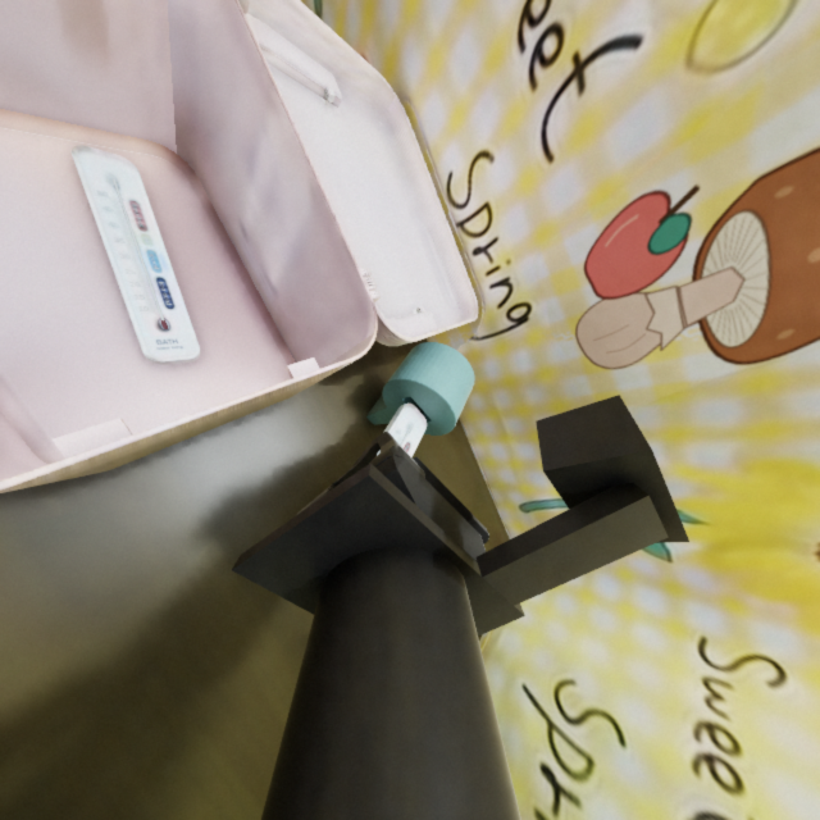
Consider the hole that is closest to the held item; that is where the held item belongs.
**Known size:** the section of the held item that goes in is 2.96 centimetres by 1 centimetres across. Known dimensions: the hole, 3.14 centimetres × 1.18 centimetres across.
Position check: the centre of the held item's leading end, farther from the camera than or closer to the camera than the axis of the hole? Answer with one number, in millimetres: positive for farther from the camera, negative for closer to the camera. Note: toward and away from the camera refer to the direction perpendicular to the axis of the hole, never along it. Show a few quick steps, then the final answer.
Leading end at [416, 411], hole at [417, 410]
Gap along the axis ≈ 0.8 mm
Pushed straight in, it lands at [416, 411]
Its miss has a component of 1.2 px farther from the camera
Scale that way ≈ 0.62 px/mm
Offset = 1.2 / 0.62 = 1.9 mm
So: +1.9
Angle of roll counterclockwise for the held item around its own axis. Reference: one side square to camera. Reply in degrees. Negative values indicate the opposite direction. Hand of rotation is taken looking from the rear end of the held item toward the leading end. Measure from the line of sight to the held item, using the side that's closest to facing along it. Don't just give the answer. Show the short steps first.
Across its leading end, its midline runs from [408, 403] to [423, 420]
Square to the camera, that would run from [405, 405] to [427, 418]
So it's rolled about 28° clockwise
So: -28
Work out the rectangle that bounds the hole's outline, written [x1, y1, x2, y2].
[401, 396, 432, 422]
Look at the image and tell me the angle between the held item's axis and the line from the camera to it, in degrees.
53°
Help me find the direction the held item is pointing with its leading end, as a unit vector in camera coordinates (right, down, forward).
[0.40, -0.69, 0.60]
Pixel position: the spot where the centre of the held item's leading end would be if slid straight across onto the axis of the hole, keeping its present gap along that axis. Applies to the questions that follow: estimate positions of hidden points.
[416, 410]
